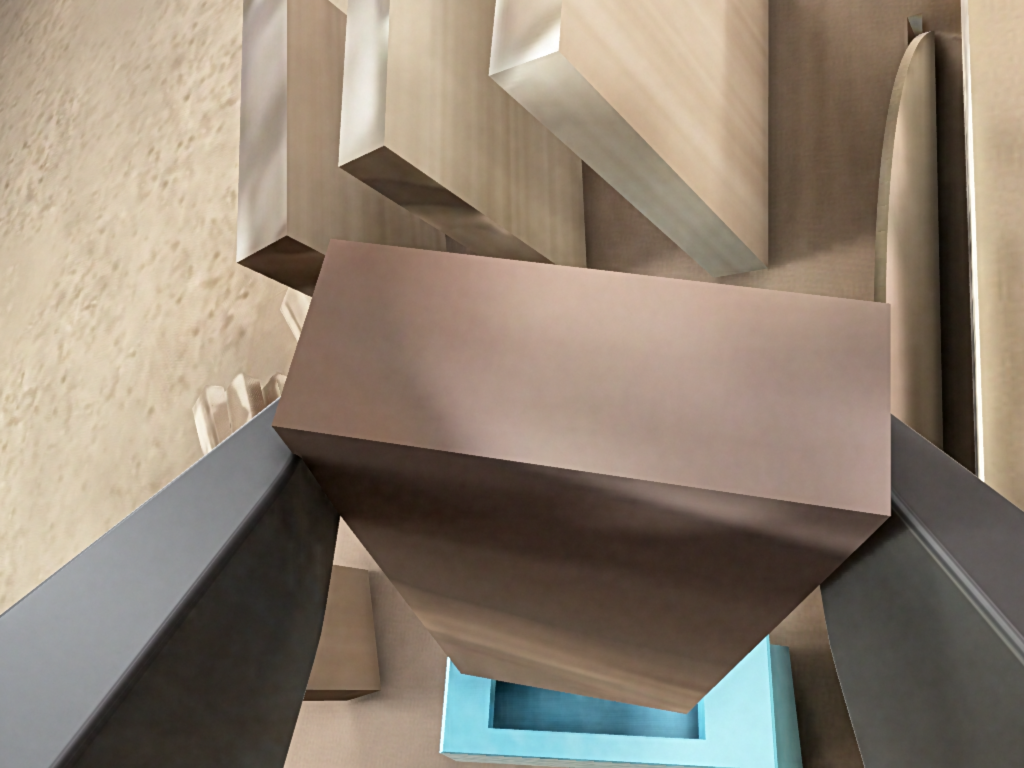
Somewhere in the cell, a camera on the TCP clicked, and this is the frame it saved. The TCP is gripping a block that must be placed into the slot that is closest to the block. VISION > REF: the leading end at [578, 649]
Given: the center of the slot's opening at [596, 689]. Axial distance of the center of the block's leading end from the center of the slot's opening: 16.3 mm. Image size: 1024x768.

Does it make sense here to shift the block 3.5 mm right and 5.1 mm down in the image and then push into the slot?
No. Turn the block 7 degrees counterclockwise, as seen from its rear end. Then make that move, and push it straight in.
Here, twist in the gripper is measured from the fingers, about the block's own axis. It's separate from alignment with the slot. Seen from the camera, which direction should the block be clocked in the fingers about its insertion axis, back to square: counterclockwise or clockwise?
counterclockwise
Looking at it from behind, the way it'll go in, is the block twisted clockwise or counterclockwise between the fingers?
clockwise
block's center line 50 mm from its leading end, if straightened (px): [577, 587]
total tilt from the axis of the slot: 0 degrees
